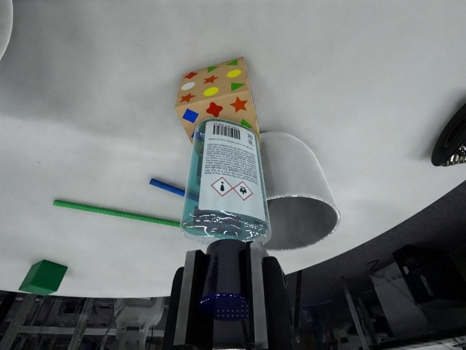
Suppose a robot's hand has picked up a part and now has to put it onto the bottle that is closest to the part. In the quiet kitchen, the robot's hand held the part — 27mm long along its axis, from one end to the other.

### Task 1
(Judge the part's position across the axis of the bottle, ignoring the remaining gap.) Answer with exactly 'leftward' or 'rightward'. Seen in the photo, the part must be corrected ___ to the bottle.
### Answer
leftward

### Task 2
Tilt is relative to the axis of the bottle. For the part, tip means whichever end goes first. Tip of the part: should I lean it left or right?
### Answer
Left.

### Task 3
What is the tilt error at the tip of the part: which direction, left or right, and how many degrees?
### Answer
Right, 3.8°

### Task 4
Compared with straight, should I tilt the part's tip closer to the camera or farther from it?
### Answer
Closer to the camera.

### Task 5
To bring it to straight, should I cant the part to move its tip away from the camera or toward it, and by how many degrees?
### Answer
Tip toward the camera, 9.7°

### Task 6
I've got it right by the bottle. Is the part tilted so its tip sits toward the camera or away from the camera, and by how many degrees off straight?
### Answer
Tip away from the camera, 9.7°
